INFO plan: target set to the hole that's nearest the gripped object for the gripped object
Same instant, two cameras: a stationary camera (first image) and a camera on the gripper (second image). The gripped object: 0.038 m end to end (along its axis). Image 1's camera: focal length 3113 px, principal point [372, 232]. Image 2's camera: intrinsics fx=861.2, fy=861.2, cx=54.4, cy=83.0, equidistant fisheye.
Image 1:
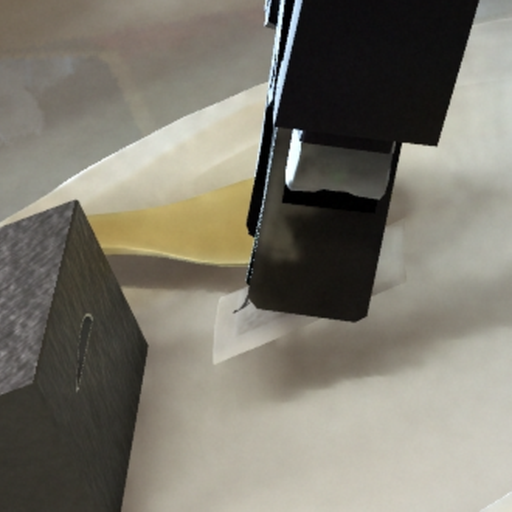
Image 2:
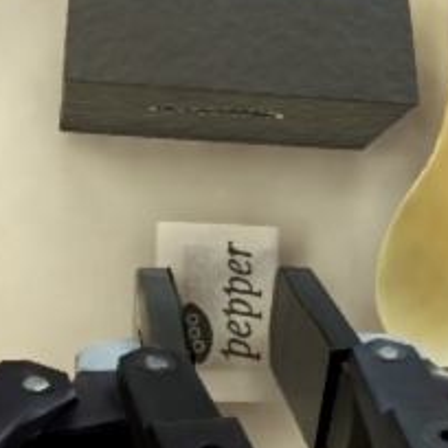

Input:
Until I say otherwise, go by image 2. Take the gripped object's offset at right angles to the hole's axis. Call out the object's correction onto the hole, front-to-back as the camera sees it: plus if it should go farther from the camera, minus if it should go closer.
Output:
-6 mm
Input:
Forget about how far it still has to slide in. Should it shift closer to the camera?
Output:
Yes
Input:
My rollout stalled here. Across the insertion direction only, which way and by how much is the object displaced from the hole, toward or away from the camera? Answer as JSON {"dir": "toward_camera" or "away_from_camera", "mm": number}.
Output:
{"dir": "away_from_camera", "mm": 6}
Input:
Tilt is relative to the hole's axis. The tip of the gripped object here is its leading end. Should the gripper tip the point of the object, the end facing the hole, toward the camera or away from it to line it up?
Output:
Toward the camera
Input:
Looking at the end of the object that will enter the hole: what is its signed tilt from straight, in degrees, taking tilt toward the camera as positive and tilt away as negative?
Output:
-4°
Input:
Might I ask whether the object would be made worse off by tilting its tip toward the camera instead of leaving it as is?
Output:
No
